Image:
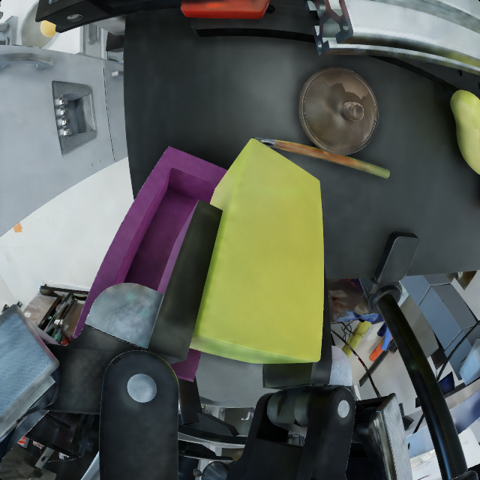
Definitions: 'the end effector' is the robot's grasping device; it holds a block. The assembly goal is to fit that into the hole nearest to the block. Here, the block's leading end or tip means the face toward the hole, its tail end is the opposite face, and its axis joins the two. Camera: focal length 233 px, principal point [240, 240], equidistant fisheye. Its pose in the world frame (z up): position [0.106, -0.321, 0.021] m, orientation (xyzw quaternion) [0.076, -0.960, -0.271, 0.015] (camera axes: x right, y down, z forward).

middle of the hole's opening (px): [176, 236]
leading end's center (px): [231, 267]
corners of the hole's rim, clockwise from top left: [171, 167], [232, 192], [189, 328], [107, 296]
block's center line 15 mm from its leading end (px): [254, 251]
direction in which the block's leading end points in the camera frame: [-0.48, 0.42, 0.77]
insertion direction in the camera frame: [-0.36, 0.39, 0.85]
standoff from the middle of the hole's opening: 8 mm
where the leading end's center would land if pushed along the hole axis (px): [224, 273]
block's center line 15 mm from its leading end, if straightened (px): [248, 252]
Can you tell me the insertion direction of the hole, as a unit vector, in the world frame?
[0.24, 0.82, -0.51]
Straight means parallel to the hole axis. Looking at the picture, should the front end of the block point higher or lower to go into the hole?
higher
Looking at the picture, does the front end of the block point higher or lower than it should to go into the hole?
lower
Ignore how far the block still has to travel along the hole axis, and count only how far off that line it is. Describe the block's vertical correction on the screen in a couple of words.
Move it up
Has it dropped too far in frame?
Yes
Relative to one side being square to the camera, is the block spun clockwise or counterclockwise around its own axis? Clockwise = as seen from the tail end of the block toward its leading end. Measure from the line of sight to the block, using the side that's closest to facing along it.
counterclockwise
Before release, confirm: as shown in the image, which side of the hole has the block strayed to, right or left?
Right
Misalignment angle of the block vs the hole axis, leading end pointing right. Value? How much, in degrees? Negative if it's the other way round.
-7.3
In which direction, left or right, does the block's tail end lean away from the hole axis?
right
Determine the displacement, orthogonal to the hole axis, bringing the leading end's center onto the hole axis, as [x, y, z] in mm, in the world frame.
[19.7, -9.7, -6.1]
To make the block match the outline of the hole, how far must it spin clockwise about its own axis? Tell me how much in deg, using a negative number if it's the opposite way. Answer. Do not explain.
0.7
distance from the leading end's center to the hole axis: 23 mm
